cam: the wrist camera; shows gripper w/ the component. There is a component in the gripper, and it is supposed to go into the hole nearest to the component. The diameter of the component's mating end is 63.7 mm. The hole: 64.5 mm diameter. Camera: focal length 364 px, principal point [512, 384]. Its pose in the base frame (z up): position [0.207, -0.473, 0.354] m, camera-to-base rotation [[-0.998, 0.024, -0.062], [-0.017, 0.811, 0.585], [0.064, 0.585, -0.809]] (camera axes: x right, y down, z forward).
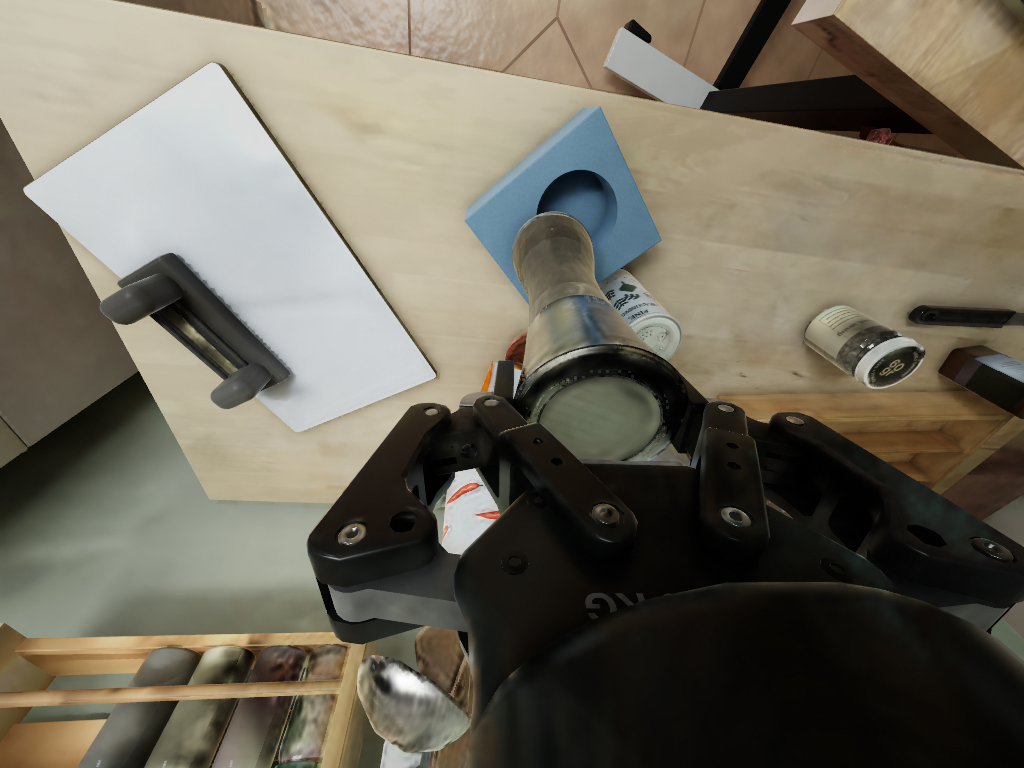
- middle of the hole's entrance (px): [576, 217]
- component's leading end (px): [552, 255]
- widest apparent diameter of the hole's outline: 91 px
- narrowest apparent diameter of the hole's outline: 79 px
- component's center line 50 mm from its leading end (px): [558, 279]
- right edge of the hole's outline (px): [617, 216]
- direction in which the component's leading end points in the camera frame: [0.01, -0.60, 0.80]
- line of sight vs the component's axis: 18°
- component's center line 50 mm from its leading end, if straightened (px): [563, 277]
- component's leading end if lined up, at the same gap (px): [581, 221]
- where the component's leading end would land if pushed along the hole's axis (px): [549, 249]
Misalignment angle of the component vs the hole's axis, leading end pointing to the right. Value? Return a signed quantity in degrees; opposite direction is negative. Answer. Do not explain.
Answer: 4
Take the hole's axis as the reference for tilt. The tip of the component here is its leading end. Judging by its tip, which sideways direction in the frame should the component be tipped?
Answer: Left
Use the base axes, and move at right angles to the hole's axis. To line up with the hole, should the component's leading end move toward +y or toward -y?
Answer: -y
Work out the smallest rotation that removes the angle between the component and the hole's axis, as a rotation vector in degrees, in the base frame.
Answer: [1, -4, 0]
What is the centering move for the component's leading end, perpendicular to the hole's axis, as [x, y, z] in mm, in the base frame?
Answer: [-20.1, -24.5, 0.0]
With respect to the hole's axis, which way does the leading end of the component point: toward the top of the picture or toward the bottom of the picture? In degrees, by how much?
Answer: up, 1°
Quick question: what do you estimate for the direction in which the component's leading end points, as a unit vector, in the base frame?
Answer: [-0.07, -0.02, -1.00]
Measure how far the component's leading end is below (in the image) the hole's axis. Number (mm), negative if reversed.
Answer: 24.1
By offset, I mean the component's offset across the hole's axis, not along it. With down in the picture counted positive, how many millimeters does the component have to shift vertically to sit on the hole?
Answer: -24.1 mm
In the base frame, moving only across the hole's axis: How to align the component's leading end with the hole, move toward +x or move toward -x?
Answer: -x
